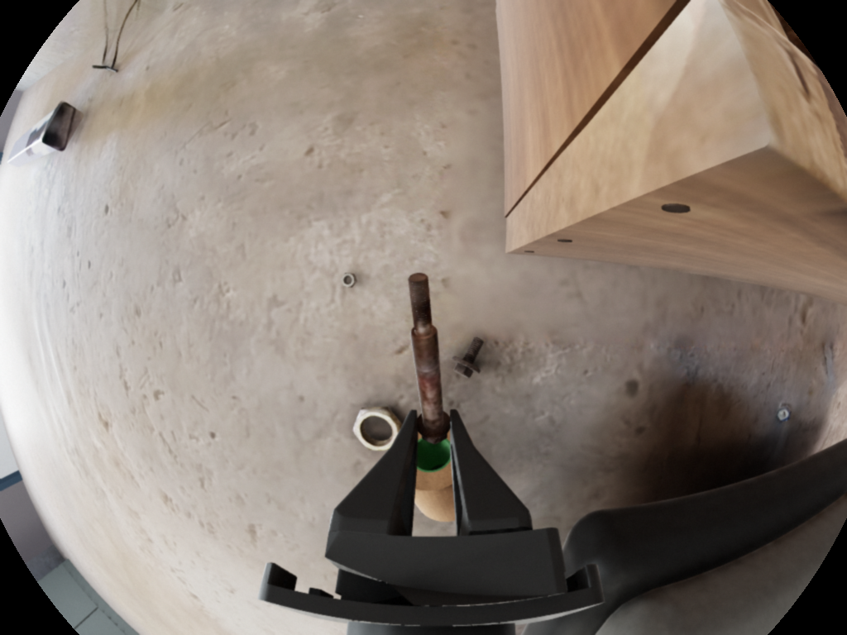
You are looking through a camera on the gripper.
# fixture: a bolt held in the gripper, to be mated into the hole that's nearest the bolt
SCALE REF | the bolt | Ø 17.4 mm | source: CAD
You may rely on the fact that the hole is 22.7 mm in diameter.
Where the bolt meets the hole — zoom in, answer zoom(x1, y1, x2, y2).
zoom(340, 290, 520, 470)
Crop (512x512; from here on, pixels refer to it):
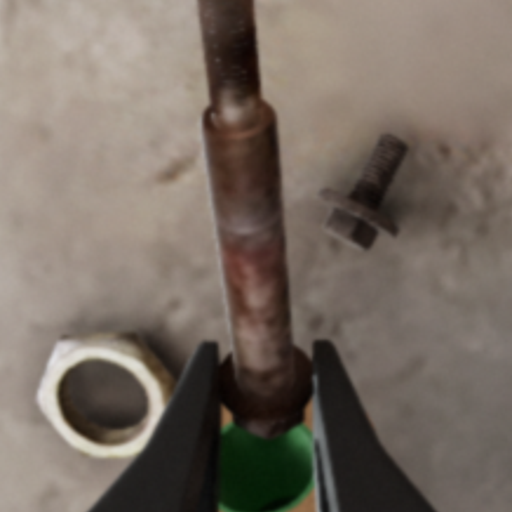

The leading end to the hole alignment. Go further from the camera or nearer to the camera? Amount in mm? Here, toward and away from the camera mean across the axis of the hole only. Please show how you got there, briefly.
Leading end at (269, 408), hole at (259, 464)
Gap along the axis ≈ 20.6 mm
Pushed straight in, it lands at (288, 461)
Its miss has a component of 7.3 px nearer to the camera
Scale that way ≈ 4.21 px/mm
Offset = 7.3 / 4.21 = 1.7 mm
Answer: Further, 1.7 mm

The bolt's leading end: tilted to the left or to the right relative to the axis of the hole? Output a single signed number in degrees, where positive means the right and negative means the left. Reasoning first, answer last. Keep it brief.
Leading end at (269, 408)
50 mm back along its center line: (248, 217)
If it were straight, that would be at (203, 223)
The difference has a component of 43.9 px to the right
At about 6.96 px/mm, that's 43.9 / 6.96 = 6.3 mm
Its rear end leans asin(6.3 / 50) = 7° that way, so its leading end points to the left
Answer: -7

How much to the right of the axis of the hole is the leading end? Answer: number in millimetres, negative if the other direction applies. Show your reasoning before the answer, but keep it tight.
Leading end at (269, 408), hole at (259, 464)
Gap along the axis ≈ 20.6 mm
Pushed straight in, it lands at (288, 461)
Its miss has a component of 28.0 px to the right
Scale that way ≈ 5.0 px/mm
Offset = 28.0 / 5.0 = 5.6 mm
Answer: 5.6

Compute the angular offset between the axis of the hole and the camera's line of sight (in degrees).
31 degrees

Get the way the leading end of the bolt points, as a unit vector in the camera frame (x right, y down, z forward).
[0.08, 0.80, 0.59]
